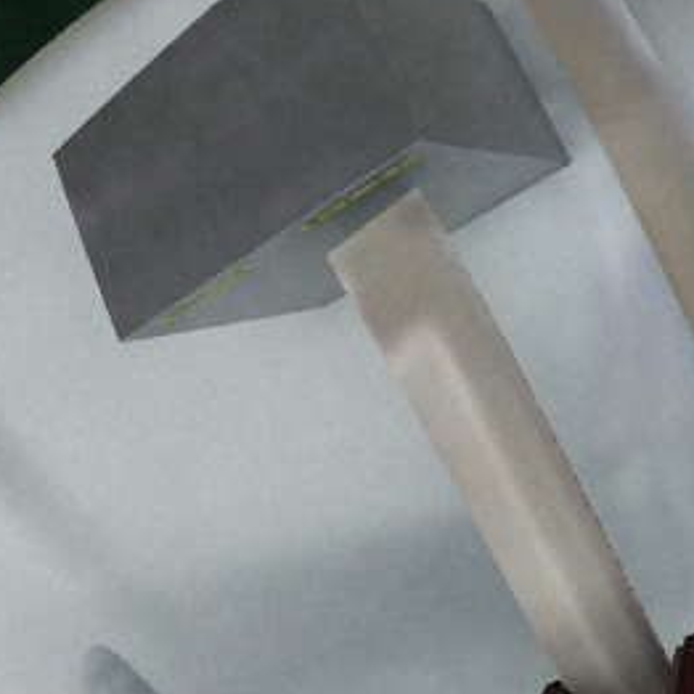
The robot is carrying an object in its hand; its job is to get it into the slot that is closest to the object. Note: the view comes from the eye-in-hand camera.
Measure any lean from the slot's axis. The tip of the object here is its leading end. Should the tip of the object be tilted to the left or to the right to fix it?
The tip should be tilted to the right.
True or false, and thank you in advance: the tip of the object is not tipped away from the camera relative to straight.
True
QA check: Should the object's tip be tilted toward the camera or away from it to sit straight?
The tip should be tilted 2° away from the camera.
